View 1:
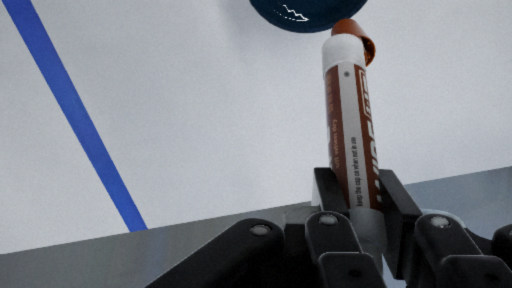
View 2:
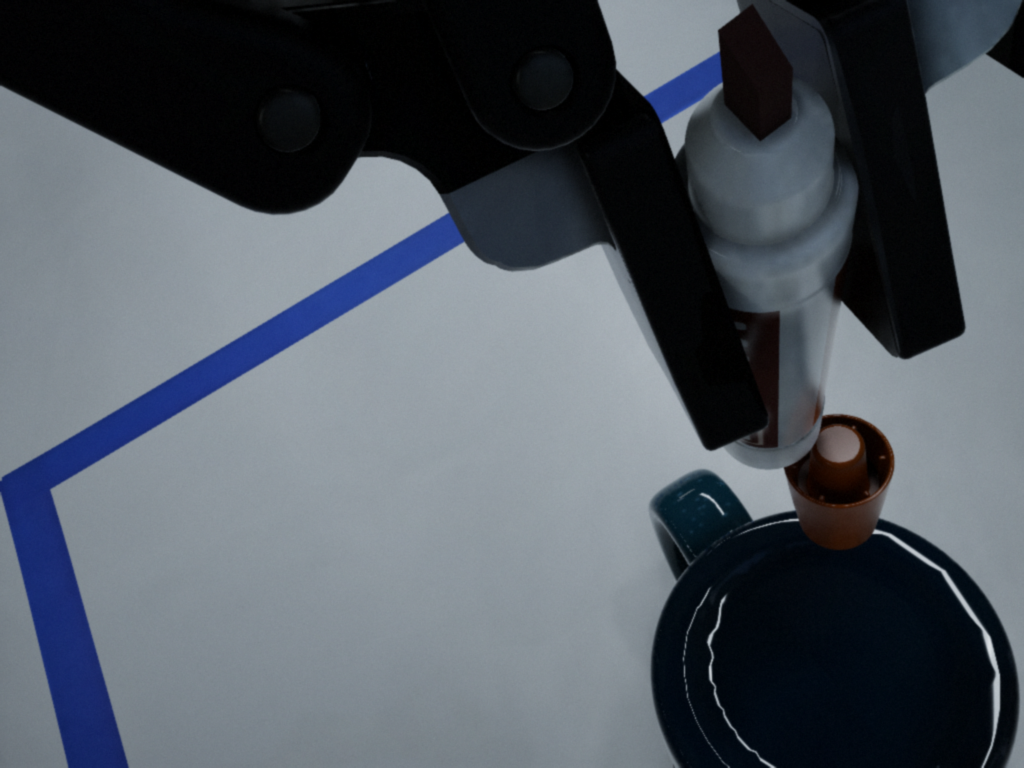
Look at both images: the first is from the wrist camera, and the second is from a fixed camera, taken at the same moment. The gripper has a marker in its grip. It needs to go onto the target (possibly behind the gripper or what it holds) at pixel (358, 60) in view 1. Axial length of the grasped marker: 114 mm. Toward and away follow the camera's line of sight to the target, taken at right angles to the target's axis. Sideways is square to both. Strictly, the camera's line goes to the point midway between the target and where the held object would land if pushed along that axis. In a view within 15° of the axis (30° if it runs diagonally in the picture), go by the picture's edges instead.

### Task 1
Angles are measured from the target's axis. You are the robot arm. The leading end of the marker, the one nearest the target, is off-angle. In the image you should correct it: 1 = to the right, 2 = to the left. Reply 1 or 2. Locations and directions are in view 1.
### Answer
2
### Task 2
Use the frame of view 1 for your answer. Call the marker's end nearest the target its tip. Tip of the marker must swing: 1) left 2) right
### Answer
1
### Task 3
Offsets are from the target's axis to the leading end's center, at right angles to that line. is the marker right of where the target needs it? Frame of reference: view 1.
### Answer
no
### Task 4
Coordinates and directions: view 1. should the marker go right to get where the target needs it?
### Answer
yes
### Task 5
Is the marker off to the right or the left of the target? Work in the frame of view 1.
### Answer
It's off to the left.
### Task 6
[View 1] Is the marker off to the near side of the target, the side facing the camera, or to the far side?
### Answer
near
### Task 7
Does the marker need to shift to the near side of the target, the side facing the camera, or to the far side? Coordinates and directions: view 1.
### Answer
far
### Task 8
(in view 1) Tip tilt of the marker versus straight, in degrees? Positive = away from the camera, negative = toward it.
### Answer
-12°
